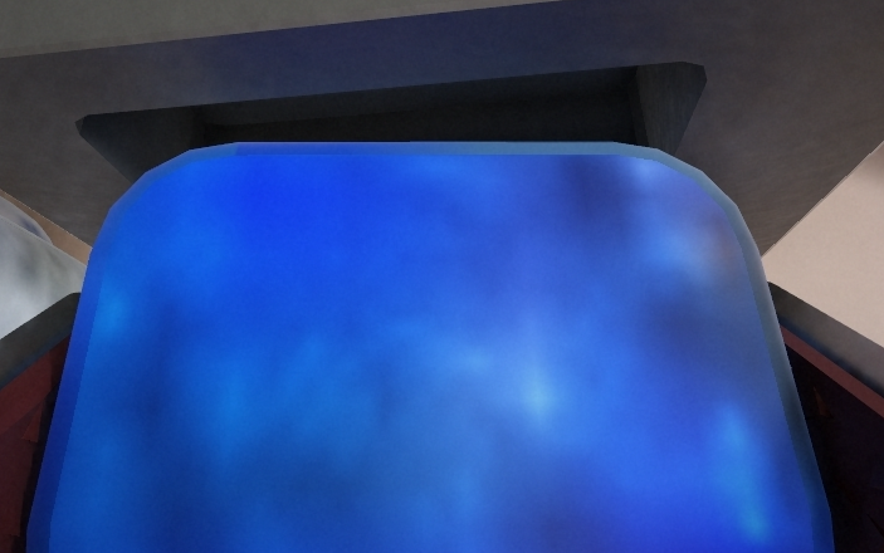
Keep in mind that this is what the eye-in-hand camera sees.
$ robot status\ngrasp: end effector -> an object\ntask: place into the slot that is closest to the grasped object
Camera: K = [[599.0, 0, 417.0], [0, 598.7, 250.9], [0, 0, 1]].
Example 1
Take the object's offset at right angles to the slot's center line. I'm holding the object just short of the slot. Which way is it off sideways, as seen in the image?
Right.

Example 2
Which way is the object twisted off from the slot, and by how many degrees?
Clockwise, 8°

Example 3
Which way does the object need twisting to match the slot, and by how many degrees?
Counterclockwise, 8°

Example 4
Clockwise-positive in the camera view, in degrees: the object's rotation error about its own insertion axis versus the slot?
8°
